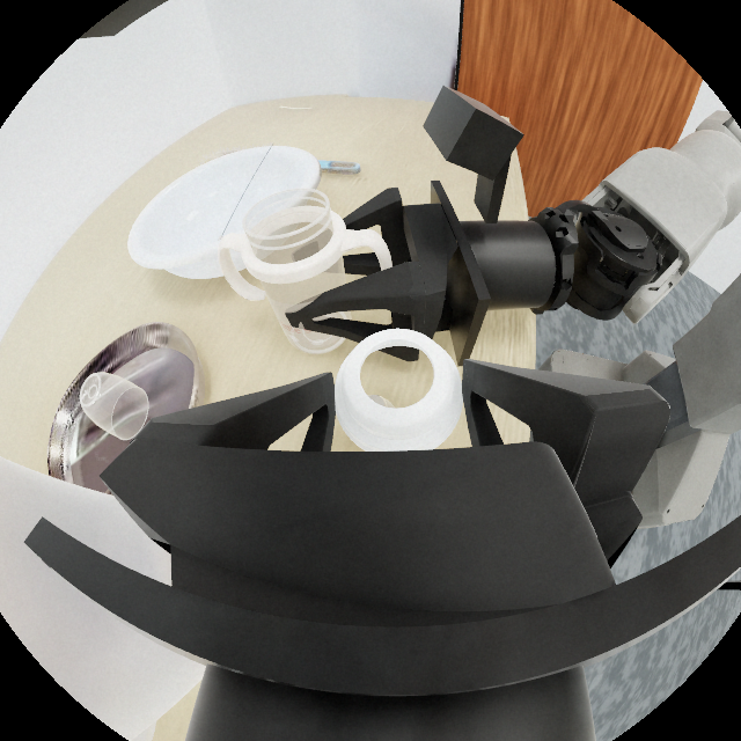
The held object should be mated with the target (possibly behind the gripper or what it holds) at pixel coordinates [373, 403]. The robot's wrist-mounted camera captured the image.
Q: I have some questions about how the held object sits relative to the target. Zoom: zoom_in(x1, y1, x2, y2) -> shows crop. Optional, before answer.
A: zoom_in(310, 310, 510, 510)
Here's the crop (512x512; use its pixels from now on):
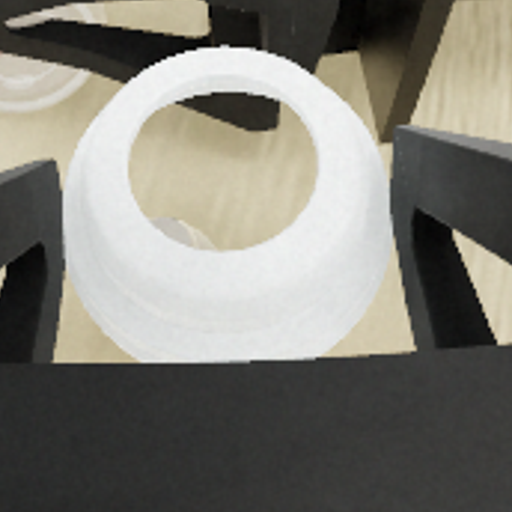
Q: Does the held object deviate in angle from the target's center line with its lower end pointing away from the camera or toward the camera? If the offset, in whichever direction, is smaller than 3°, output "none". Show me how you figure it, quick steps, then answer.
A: If it were straight, the held object would be seen about 22° from end-on
It's seen about 20° from end-on
Its top leans 22 - 20 = 2° toward the camera, so its lower end points away from the camera
=> none
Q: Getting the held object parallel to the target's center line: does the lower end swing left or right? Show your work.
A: Lower end at (226, 220)
20 mm back along its center line: (223, 170)
If it were straight, that would be at (234, 166)
The difference has a component of 10.7 px left
At about 7.48 px/mm, that's 10.7 / 7.48 = 1.4 mm
Its top leans asin(1.4 / 20) = 4° that way, so its lower end points right
=> left
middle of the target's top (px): (163, 240)
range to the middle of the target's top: 13.9 cm
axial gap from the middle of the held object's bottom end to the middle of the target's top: 16.5 mm
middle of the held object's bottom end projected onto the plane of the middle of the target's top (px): (222, 254)
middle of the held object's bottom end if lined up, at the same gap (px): (160, 205)
